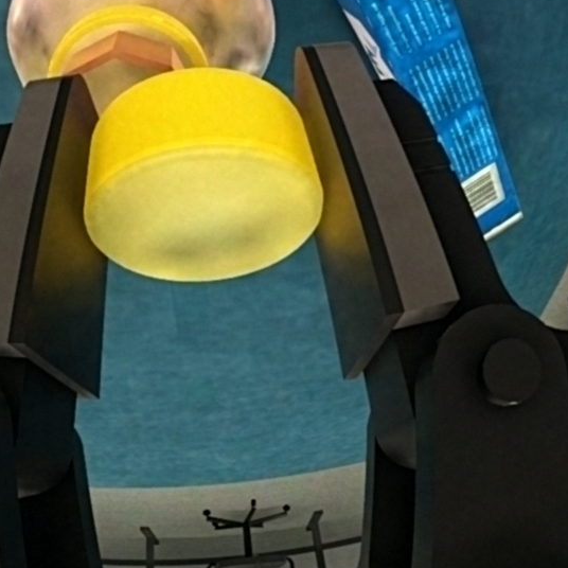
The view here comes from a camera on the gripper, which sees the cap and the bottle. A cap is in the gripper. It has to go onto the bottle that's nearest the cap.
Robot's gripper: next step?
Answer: Tilt the cap's back end 2.3 degrees to the left and 16.5 degrees nearer to the camera, pivoting on its leading end. Move the cap 11.4 mm to the left and 2.1 mm further from the camera. Then slide it straight on.
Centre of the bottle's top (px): (122, 121)
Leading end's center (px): (198, 147)
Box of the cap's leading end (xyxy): [92, 62, 302, 208]
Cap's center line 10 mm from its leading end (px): (203, 205)
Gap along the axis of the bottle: 10.6 mm
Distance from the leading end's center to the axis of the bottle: 11.6 mm
